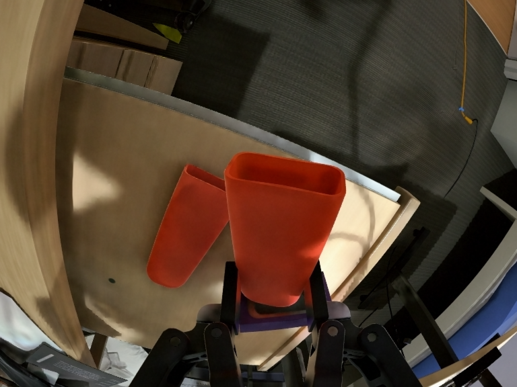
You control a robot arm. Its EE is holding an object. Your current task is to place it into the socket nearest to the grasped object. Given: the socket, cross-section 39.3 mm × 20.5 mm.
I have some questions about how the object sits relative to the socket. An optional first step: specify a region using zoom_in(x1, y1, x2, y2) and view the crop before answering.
zoom_in(130, 130, 380, 380)
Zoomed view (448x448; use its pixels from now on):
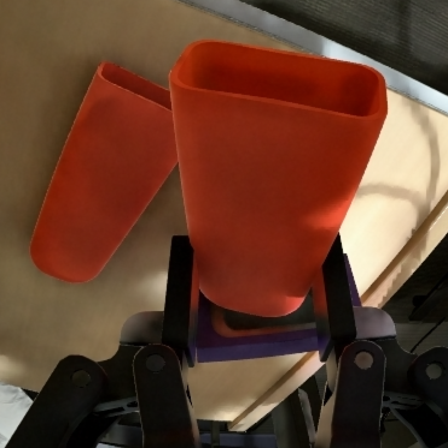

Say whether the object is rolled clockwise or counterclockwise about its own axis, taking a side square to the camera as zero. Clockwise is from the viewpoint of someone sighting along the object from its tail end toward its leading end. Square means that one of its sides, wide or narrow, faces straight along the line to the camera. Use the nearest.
Clockwise
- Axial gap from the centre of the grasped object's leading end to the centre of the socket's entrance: 3 mm
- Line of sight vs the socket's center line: 25 degrees
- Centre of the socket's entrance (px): (272, 303)
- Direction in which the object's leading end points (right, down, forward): [-0.03, 0.76, 0.65]
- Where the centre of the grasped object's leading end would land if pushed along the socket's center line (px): (249, 300)

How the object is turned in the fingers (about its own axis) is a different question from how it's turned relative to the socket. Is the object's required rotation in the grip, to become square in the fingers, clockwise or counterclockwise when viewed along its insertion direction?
Counterclockwise

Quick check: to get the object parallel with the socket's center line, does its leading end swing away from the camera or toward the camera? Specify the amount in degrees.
Away, 1 degree
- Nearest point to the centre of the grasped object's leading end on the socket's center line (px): (273, 300)
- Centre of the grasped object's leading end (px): (249, 297)

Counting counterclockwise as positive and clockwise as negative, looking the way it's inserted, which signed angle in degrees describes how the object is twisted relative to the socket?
-19°

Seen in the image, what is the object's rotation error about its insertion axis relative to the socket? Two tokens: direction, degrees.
clockwise 19
